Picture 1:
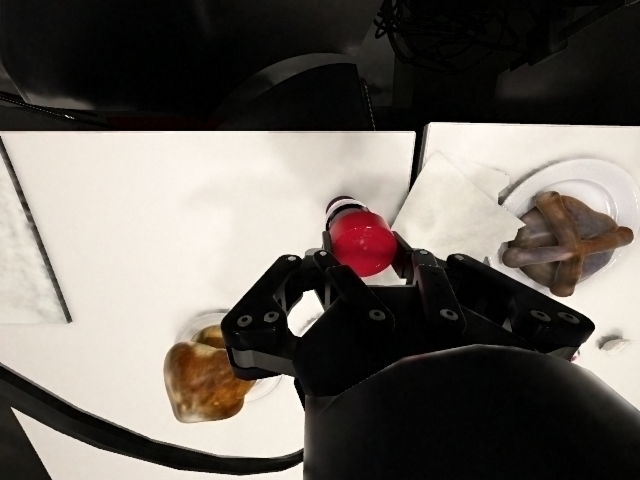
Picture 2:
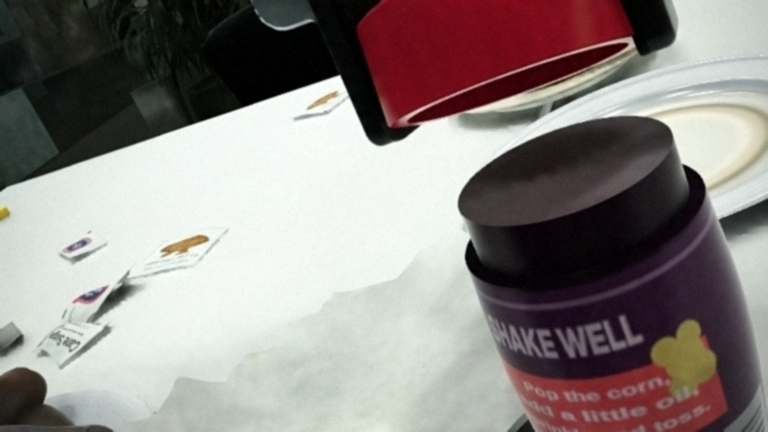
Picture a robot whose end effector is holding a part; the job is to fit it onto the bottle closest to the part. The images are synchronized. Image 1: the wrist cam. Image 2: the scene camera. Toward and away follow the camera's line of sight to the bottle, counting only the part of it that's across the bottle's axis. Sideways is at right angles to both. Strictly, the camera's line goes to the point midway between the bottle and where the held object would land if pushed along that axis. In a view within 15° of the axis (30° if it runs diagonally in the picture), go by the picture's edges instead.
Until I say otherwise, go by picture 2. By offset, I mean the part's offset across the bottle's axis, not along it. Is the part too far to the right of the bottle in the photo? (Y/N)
N

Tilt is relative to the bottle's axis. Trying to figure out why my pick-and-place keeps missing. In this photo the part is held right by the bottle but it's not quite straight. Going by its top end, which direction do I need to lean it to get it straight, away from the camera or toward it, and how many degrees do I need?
Toward the camera, 21°

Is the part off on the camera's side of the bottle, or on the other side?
the other side

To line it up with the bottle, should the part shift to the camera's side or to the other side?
the camera's side
